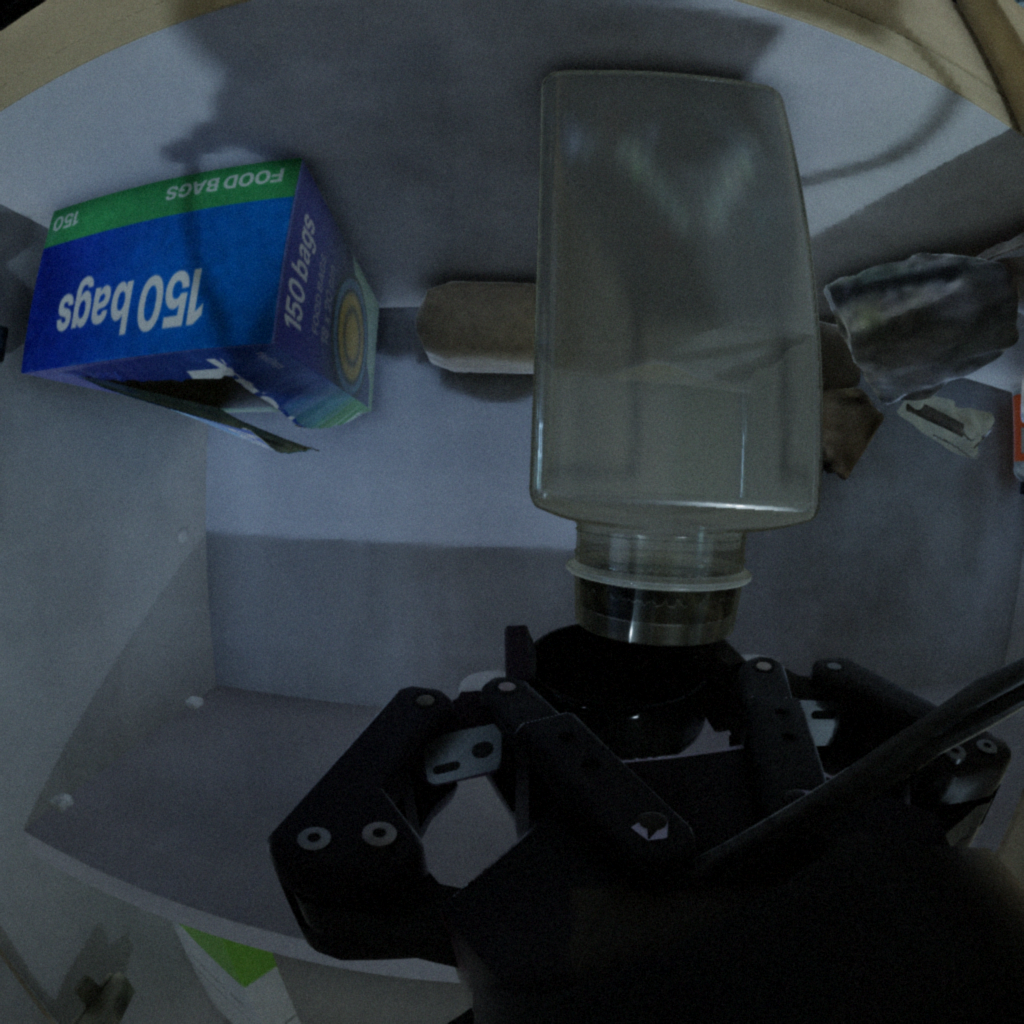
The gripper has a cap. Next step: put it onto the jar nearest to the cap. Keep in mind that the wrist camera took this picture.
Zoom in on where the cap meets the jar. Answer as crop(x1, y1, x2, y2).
crop(340, 460, 760, 880)
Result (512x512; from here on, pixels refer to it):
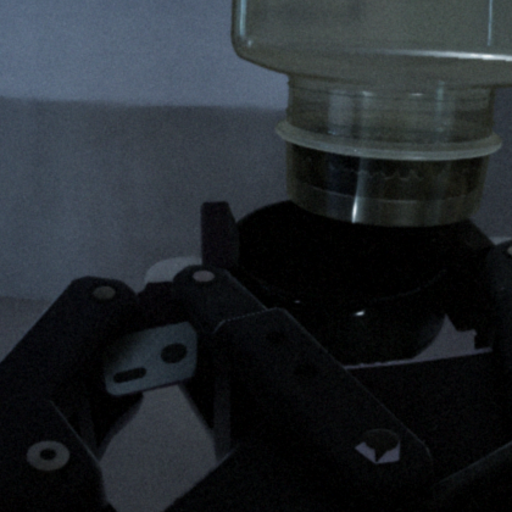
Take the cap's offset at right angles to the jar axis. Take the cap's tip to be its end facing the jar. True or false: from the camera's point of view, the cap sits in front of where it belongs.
True
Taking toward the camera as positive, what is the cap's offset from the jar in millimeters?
11.1 mm
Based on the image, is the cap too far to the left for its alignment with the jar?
Yes
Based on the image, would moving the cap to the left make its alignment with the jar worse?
Yes
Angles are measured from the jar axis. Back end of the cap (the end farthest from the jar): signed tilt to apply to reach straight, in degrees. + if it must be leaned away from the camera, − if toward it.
-9°
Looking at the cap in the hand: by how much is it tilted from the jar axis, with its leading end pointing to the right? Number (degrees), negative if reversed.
0
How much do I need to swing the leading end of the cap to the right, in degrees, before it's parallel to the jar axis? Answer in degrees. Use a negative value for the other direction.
0
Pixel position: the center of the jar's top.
[383, 197]
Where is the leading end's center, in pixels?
[340, 241]
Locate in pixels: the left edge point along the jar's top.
[286, 189]
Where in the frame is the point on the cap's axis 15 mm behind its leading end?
[336, 294]
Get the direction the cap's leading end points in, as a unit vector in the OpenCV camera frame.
[-0.01, -0.98, -0.20]
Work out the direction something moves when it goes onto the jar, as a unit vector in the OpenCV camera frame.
[0.04, -1.00, -0.06]
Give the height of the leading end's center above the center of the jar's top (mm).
8.6 mm
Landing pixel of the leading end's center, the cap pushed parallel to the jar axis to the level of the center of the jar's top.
[343, 206]
